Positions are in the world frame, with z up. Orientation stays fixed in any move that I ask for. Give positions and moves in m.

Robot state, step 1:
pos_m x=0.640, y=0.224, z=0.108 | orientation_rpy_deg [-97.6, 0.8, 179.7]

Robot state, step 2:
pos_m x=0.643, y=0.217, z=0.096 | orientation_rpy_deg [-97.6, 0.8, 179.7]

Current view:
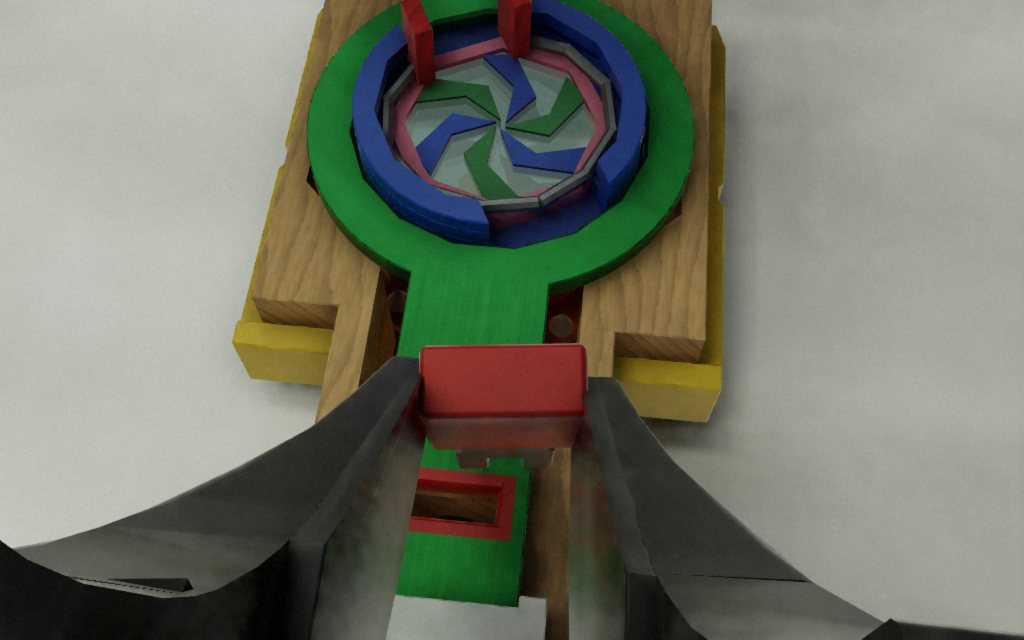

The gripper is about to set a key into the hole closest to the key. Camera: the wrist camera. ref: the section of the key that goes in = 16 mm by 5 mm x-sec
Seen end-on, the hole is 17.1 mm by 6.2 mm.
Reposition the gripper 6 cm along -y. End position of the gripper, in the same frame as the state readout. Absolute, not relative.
x=0.643, y=0.157, z=0.096

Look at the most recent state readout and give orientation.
[-97.6, 0.8, 179.7]
